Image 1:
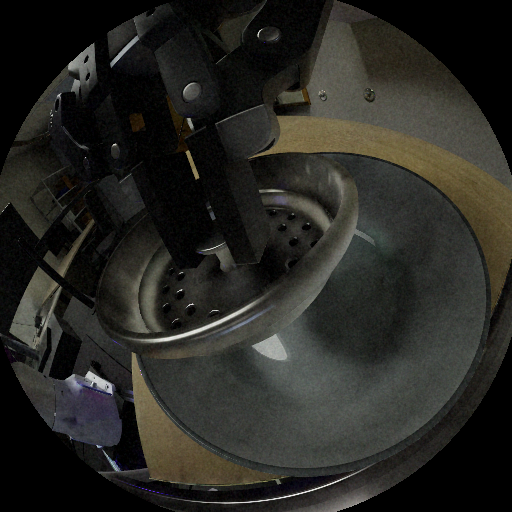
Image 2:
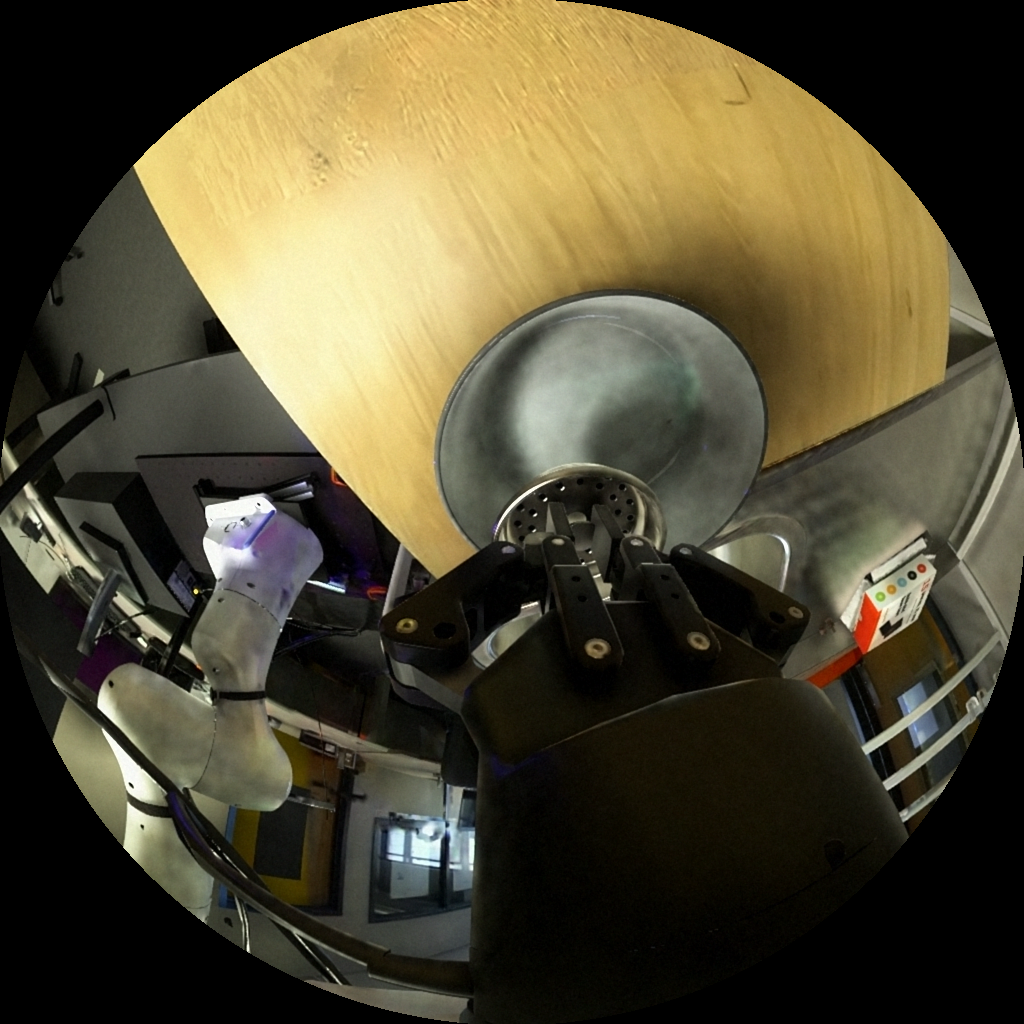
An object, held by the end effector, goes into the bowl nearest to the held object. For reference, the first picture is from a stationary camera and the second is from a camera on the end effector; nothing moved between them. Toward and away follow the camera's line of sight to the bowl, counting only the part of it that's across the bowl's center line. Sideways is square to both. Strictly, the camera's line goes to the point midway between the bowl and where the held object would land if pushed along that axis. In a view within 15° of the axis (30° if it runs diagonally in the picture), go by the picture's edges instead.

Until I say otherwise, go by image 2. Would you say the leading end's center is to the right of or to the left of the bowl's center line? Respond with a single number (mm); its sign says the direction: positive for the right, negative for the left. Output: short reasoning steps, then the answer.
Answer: Leading end at [574, 519], bowl at [618, 476]
Gap along the axis ≈ 6.5 mm
Pushed straight in, it lands at [572, 511]
Its miss has a component of 54.7 px to the left
Scale that way ≈ 1.97 px/mm
Offset = 54.7 / 1.97 = 27.8 mm
Answer: -27.8
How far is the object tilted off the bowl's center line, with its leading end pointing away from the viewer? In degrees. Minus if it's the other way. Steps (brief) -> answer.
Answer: If it were straight, the object would be seen about 43° from end-on
It's seen about 37° from end-on
Its rear end leans 43 - 37 = 6° toward the viewer, so its leading end points away from the viewer
Answer: +6
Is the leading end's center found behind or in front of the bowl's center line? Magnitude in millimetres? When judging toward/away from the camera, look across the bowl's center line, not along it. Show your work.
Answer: Image 2: leading end at [574, 519], bowl at [618, 476]
Image 1: leading end at [232, 262], bowl at [292, 224]
Let g be the gap along the axis, d the offset away from image 2's camera, and s the offset to the right in image 2
s ≈ -27.7 mm
In image 2 it looks 10.7 mm out along the axis: 0.62 g + 0.78 d + 0.1 s = 10.7
In image 1 it looks -7.3 mm out along the axis: 0.77 g - 0.62 d + 0.18 s = -7.3
Solving: g = 6.6 mm, d = 12.0 mm
Answer: Behind, 12.0 mm
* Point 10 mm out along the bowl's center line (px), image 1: [287, 206]
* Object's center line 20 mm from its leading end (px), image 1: [205, 215]
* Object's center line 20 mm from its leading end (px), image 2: [580, 545]
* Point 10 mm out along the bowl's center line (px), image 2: [624, 488]
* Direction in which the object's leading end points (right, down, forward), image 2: [0.00, -0.57, 0.82]
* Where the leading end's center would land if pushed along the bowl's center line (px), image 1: [239, 272]
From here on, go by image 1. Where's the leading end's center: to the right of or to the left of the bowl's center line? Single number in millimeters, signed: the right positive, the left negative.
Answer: -27.0
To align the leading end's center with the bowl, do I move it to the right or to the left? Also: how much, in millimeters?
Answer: Right, 27.0 mm
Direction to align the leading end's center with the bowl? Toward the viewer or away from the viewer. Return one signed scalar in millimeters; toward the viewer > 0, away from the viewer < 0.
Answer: -13.6
